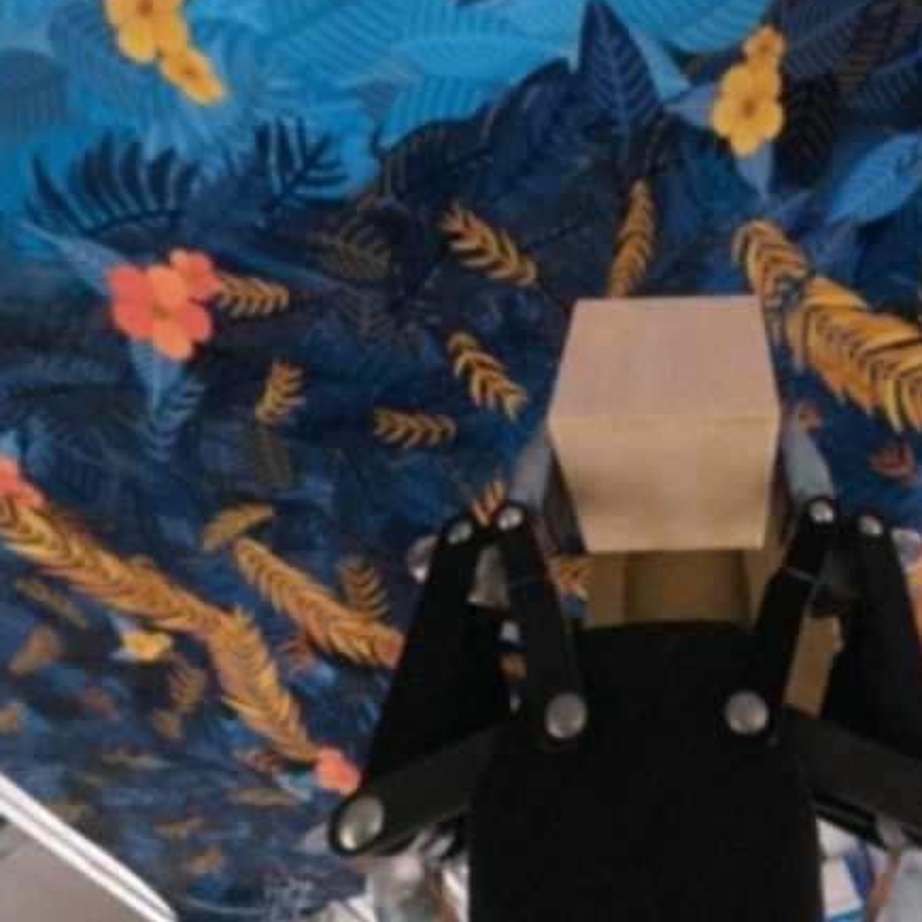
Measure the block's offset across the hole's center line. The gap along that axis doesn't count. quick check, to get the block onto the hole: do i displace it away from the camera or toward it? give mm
toward the camera, 5.7 mm
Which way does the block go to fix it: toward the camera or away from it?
Toward the camera, 5.7 mm.
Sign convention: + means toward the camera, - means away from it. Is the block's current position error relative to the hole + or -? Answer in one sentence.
The error is -.
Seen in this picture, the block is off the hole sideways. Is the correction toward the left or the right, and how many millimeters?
Toward the right, 1.7 mm
